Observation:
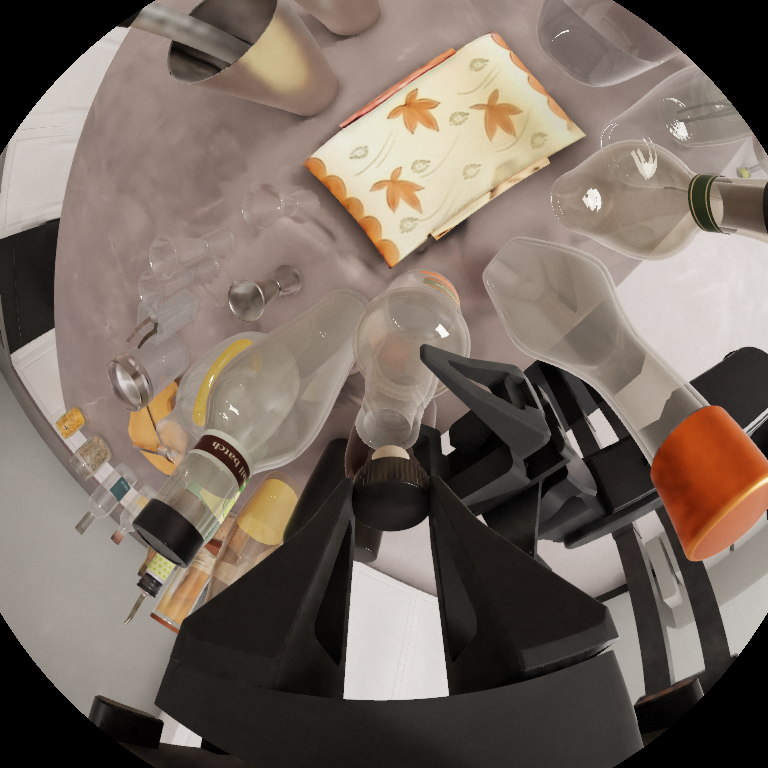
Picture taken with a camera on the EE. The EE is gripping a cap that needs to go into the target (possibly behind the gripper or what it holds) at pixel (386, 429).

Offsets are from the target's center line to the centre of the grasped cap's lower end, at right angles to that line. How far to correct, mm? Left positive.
5.0 mm
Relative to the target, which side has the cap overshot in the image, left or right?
Right
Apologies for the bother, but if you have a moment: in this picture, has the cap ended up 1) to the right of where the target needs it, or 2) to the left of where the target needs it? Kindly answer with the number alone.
1
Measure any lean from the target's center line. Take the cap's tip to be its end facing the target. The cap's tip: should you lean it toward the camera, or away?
toward
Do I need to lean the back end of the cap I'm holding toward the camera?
No.
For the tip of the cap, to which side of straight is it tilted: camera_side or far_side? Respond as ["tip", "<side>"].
["tip", "far_side"]
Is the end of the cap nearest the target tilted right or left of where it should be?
left
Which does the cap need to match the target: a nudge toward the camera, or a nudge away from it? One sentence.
It needs a nudge away from the camera.
